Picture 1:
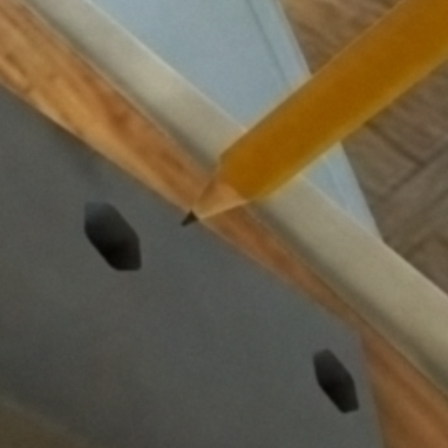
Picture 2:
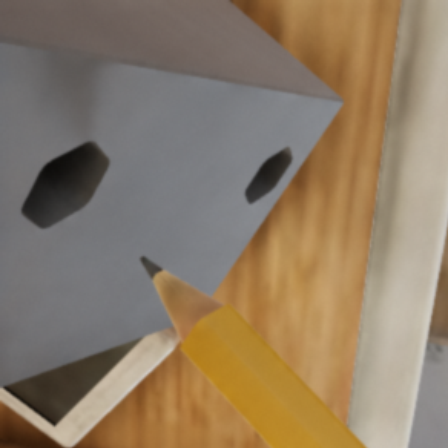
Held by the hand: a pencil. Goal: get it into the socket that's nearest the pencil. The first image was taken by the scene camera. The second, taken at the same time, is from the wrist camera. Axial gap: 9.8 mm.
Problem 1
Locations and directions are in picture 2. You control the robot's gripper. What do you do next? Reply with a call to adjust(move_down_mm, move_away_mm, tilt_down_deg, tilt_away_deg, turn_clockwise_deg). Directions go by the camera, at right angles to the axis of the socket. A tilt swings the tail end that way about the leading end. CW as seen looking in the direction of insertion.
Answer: adjust(-0.4, -3.9, -5, 7, 0)
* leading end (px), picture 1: (182, 225)
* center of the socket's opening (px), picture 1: (112, 236)
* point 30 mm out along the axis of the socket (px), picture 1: (285, 121)
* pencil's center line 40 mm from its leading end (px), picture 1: (416, 35)
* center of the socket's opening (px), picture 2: (67, 186)
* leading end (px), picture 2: (141, 257)
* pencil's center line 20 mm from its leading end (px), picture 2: (258, 382)
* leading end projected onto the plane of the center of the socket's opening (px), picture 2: (77, 200)
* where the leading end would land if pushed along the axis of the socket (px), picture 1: (129, 258)

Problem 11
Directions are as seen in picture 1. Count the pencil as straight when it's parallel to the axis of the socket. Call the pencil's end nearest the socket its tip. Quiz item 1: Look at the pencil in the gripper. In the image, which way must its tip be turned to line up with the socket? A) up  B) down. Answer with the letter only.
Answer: A

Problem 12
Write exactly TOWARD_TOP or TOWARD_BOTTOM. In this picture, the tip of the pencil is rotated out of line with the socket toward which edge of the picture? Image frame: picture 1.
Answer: TOWARD_BOTTOM

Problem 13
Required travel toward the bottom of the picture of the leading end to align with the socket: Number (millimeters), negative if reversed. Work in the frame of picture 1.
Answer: -3.9

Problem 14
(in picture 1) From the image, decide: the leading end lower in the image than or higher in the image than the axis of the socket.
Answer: lower
